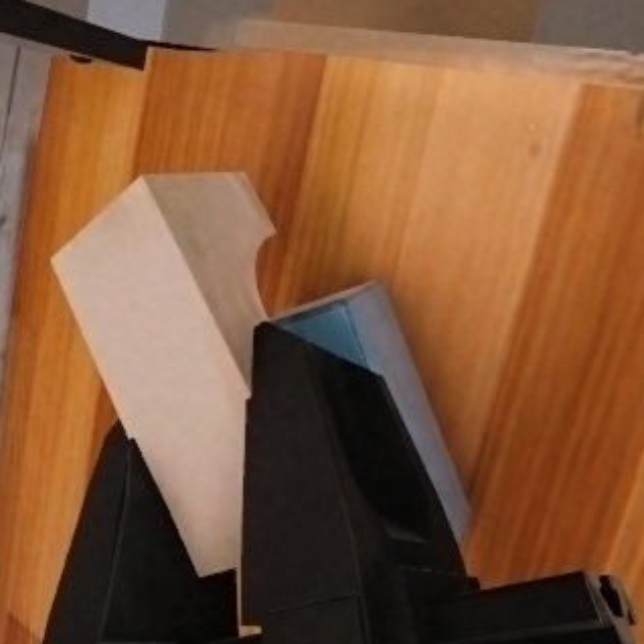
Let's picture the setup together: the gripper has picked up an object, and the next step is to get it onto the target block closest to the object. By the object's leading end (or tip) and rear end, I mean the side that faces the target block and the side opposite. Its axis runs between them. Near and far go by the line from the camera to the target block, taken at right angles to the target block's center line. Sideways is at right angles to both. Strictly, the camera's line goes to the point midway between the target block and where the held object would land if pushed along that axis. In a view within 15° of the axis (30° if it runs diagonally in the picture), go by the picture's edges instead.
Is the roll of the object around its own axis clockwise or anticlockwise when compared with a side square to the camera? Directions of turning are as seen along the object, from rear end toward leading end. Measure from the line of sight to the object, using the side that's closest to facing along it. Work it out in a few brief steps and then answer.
Across its leading end, its midline runs from [198, 207] to [335, 472]
Square to the camera, that would run from [204, 202] to [328, 475]
So it's rolled about 4° anticlockwise
Answer: anticlockwise
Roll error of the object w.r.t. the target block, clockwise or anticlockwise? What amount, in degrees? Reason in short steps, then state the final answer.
Across its leading end, its midline runs from [198, 207] to [335, 472]
Matched to the target block, that would run from [215, 196] to [315, 477]
So it's rolled about 10° anticlockwise
Answer: 10° anticlockwise
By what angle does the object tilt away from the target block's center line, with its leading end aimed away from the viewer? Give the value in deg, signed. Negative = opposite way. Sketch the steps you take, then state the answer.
If it were straight, the object would be seen about 32° from end-on
It's seen about 37° from end-on
Its rear end leans 37 - 32 = 5° away from the viewer, so its leading end points toward the viewer
Answer: -5
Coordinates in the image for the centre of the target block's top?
[334, 449]
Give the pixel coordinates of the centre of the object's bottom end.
[263, 332]
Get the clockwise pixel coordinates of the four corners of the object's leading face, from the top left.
[158, 239], [244, 170], [397, 450], [282, 491]
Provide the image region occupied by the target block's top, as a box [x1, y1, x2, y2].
[234, 297, 453, 593]
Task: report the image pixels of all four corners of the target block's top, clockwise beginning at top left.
[234, 334], [344, 297], [453, 586], [325, 593]
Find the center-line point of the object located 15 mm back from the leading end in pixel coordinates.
[219, 353]
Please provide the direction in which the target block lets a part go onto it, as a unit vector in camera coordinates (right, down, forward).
[0.46, -0.06, 0.88]
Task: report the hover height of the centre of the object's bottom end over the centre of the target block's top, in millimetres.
11.0
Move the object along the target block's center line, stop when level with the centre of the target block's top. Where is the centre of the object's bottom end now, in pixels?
[286, 320]
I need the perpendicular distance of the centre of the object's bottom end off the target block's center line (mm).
29.6
